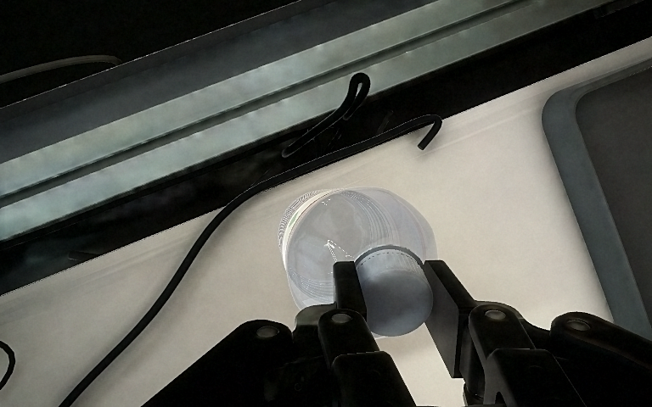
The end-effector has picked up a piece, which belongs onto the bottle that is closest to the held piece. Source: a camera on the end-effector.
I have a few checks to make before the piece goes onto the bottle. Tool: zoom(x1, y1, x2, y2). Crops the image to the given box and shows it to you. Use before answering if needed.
zoom(330, 210, 480, 360)
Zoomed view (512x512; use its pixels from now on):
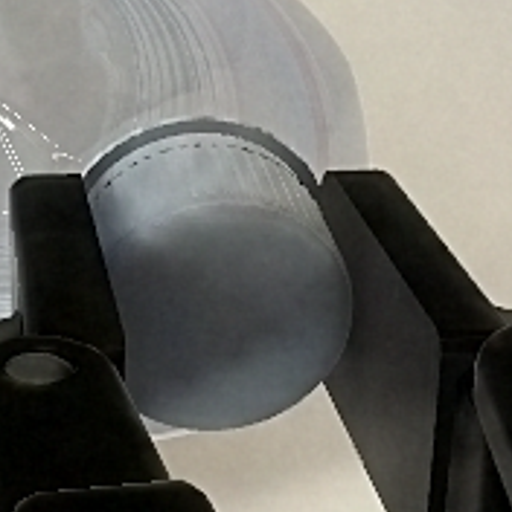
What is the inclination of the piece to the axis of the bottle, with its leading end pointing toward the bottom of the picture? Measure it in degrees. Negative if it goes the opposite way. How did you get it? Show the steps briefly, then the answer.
Leading end at (191, 234)
10 mm back along its center line: (208, 286)
If it were straight, that would be at (217, 252)
The difference has a component of 34.8 px toward the bottom of the picture
At about 10.32 px/mm, that's 34.8 / 10.32 = 3.4 mm
Its tail end leans asin(3.4 / 10) = 20° that way, so its leading end points toward the top of the picture
Final answer: -20
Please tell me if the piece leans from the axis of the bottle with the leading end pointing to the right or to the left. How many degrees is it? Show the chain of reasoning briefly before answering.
Leading end at (191, 234)
10 mm back along its center line: (208, 286)
If it were straight, that would be at (217, 252)
The difference has a component of 7.5 px to the left
At about 10.16 px/mm, that's 7.5 / 10.16 = 0.7 mm
Its tail end leans asin(0.7 / 10) = 4° that way, so its leading end points to the right
Final answer: Right, 4°
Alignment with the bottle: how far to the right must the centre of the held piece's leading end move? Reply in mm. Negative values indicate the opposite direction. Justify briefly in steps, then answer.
Leading end at (191, 234), bottle at (177, 226)
Gap along the axis ≈ 5.7 mm
Pushed straight on, it lands at (178, 225)
Its miss has a component of 0.8 px to the right
Scale that way ≈ 9.31 px/mm
Offset = 0.8 / 9.31 = 0.1 mm
Final answer: -0.1
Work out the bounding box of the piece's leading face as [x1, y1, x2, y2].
[56, 112, 325, 349]
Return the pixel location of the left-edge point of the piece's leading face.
(57, 232)
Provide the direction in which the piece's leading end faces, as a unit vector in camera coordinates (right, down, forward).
[-0.04, -0.36, 0.93]
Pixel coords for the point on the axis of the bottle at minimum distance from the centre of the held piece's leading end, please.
(190, 235)
